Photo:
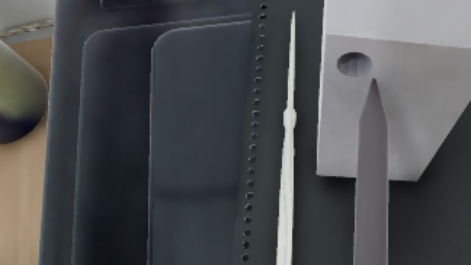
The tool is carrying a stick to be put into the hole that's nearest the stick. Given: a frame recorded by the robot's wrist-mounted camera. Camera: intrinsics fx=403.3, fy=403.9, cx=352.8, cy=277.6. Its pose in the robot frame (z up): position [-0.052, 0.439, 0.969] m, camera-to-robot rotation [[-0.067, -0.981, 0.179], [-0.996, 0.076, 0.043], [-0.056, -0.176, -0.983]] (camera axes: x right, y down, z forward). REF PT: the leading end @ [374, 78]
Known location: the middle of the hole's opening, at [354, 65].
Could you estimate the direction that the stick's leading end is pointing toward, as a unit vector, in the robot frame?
[0.99, -0.09, -0.07]
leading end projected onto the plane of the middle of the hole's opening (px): [374, 71]
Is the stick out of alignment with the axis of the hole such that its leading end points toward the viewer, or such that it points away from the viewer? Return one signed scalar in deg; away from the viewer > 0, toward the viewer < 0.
4
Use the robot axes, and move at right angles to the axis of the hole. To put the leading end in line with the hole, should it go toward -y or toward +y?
+y
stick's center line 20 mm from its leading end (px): [372, 143]
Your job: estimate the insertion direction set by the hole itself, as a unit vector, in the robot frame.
[1.00, -0.08, 0.00]
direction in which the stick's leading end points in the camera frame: [0.03, -0.97, 0.24]
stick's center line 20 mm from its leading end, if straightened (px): [373, 145]
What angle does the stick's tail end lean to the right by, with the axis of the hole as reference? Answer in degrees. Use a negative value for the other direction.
-1
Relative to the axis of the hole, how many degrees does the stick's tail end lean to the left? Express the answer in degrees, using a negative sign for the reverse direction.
1
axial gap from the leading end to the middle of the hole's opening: 2.1 mm
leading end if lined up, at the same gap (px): [354, 72]
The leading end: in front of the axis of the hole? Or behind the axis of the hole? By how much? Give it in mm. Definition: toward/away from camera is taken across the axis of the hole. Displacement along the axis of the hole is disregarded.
behind, 2.6 mm
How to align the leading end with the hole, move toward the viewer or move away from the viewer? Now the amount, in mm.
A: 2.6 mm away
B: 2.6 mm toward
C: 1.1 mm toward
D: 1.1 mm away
B
